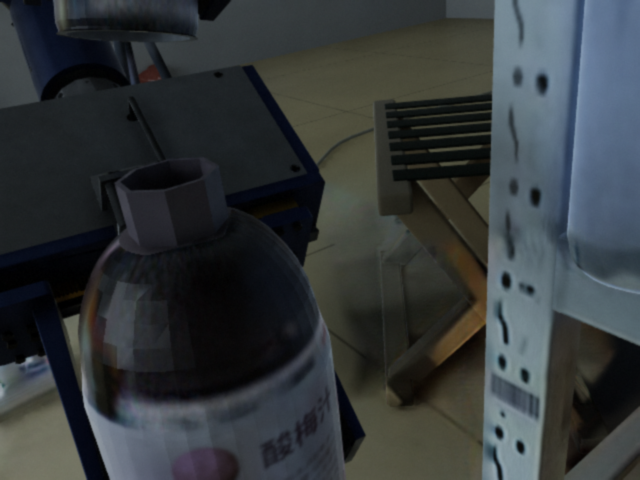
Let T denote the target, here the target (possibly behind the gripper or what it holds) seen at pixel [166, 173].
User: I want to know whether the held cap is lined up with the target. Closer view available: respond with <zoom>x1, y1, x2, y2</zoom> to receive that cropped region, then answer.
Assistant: <zoom>0, 0, 290, 290</zoom>
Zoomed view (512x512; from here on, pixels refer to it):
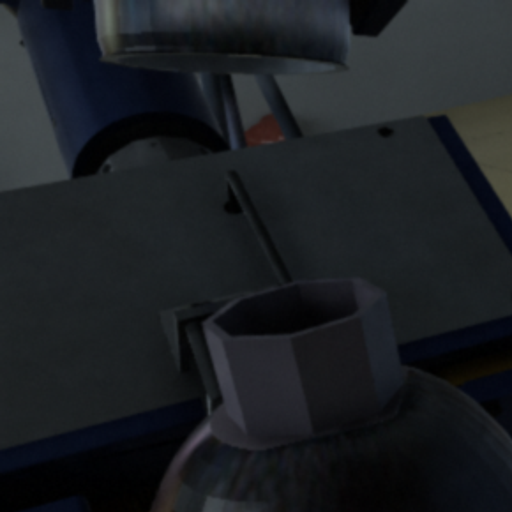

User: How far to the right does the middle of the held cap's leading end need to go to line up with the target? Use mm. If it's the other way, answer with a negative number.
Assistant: 1

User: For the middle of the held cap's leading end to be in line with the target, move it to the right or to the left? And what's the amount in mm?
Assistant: right, 1 mm

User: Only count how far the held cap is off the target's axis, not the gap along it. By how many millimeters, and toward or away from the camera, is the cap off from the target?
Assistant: 2 mm away from the camera.

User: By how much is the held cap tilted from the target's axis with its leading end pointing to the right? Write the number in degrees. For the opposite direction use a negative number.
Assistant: -10

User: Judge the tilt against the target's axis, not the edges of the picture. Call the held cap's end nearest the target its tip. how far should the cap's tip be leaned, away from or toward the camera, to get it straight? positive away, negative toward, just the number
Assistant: +10°

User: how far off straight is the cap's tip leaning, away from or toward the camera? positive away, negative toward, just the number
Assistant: -10°
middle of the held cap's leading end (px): (228, 65)
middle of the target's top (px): (294, 306)
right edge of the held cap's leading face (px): (350, 69)
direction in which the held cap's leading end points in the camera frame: [-0.01, 0.97, 0.24]
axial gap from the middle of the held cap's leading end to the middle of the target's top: 34 mm
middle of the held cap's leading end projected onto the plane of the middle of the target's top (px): (284, 303)
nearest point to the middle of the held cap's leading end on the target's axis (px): (239, 65)
